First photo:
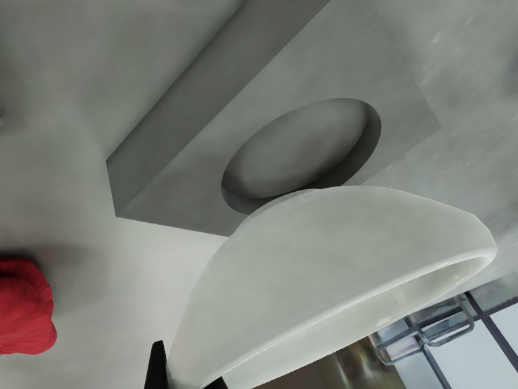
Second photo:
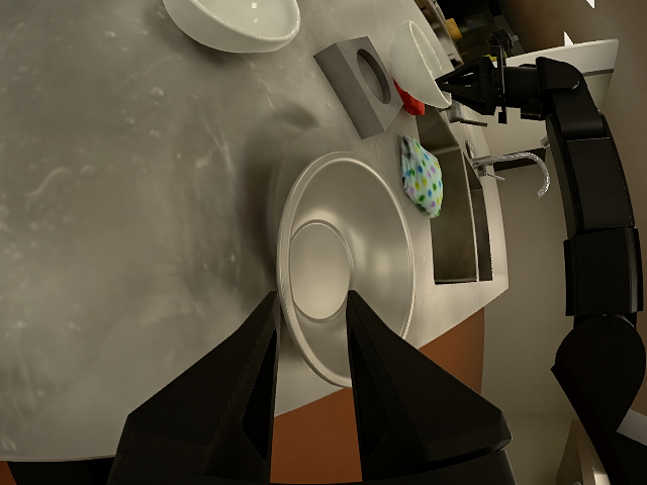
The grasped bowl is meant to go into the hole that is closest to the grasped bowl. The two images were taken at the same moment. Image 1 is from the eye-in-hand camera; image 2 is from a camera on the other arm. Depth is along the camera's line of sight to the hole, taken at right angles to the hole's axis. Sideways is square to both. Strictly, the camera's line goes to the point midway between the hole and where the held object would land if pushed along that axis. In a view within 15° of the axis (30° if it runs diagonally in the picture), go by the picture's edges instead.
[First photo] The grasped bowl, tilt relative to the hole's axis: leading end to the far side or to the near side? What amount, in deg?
0°
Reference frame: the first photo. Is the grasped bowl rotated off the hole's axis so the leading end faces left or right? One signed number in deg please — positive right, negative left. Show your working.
Leading end at [283, 223]
50 mm back along its center line: [339, 334]
If it were straight, that would be at [336, 335]
The difference has a component of 3.3 px right
At about 2.7 px/mm, that's 3.3 / 2.7 = 1.2 mm
Its tail end leans asin(1.2 / 50) = 1° that way, so its leading end points left
Final answer: -1
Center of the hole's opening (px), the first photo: [303, 166]
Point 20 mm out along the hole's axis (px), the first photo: [321, 199]
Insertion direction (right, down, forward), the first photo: [-0.35, -0.79, 0.50]
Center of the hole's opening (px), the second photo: [375, 76]
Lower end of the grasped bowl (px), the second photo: [398, 75]
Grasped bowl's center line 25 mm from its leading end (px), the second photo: [415, 68]
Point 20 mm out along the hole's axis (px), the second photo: [388, 70]
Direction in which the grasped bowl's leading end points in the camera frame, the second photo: [-0.74, 0.12, 0.66]
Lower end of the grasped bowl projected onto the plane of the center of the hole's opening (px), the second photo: [382, 81]
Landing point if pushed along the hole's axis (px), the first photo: [263, 180]
